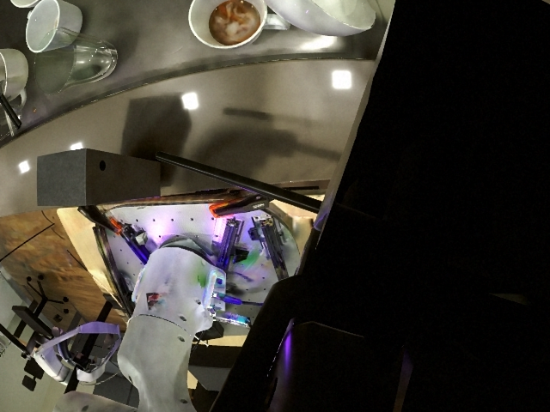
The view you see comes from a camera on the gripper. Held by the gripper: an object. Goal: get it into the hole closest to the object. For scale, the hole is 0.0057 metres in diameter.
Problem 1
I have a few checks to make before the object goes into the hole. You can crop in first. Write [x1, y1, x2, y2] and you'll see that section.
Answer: [90, 100, 230, 240]
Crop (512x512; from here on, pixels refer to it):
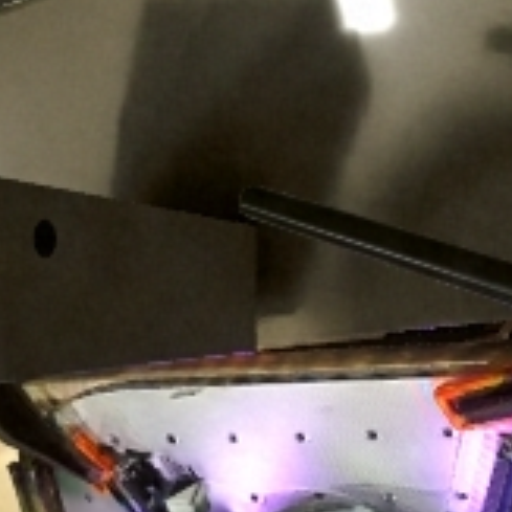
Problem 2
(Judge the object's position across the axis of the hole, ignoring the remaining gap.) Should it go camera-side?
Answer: Yes.
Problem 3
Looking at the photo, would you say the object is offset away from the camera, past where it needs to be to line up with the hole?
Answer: Yes
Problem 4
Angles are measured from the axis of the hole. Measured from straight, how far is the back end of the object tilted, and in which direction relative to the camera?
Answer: 13°, toward the camera
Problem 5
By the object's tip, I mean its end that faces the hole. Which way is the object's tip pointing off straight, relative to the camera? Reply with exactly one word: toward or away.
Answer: away
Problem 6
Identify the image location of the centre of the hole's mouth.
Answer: [45, 238]
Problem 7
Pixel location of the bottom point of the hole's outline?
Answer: [46, 258]
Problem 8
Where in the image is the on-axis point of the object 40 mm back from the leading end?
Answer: [495, 278]
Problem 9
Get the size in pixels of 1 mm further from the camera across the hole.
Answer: 4.0
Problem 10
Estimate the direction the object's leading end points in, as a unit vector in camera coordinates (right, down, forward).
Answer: [-0.94, -0.32, 0.13]
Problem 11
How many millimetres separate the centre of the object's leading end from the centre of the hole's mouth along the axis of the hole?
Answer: 31.6 mm
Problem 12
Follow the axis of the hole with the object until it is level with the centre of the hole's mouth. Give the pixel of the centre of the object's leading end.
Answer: [70, 213]
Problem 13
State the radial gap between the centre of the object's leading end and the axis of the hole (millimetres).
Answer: 7.5 mm
